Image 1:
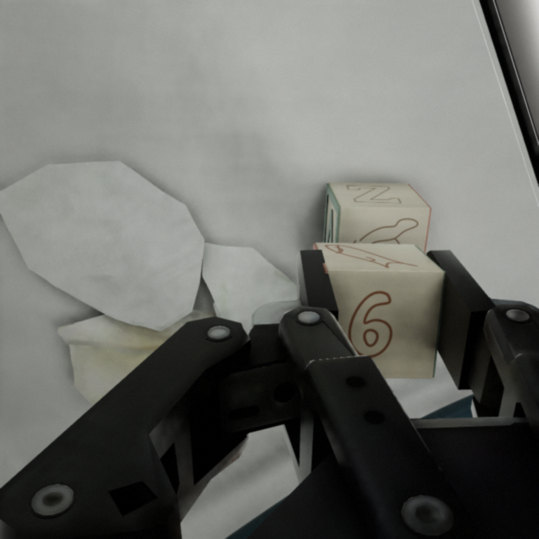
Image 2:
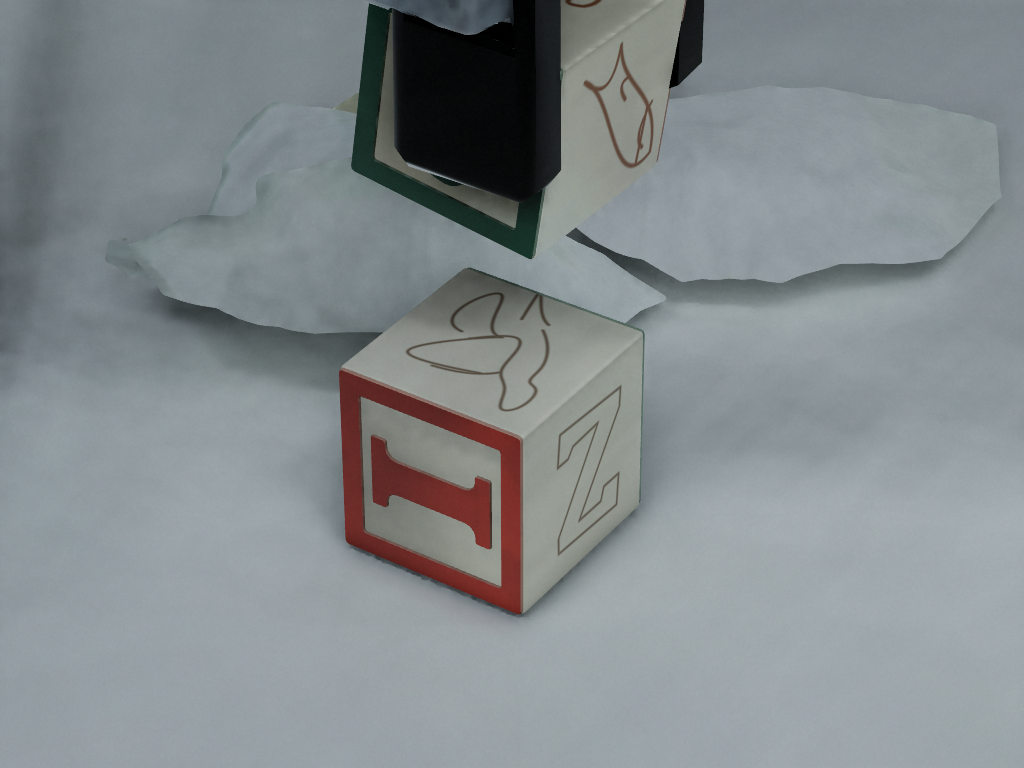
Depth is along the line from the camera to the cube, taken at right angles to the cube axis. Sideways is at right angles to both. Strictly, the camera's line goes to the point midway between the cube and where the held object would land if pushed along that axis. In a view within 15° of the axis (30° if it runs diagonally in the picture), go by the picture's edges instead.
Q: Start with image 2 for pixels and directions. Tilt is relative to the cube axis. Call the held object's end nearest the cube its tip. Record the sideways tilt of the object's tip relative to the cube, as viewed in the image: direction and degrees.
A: Left, 7°
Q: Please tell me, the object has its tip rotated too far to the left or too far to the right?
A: Too far to the left.
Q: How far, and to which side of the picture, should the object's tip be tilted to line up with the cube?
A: 7° to the right
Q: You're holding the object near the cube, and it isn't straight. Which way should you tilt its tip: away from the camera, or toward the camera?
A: toward
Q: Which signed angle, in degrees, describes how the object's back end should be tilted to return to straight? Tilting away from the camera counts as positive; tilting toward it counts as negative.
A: +4°
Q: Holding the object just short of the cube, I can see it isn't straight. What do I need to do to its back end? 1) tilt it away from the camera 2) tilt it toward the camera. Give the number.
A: 1
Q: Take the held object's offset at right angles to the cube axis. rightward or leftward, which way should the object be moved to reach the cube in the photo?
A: leftward
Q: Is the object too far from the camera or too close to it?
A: Too far from the camera, by 11.2 mm.
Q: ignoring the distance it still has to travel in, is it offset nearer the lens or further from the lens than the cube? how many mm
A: further from the lens, 11.2 mm
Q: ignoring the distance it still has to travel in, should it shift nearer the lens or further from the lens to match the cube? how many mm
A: nearer the lens, 11.2 mm
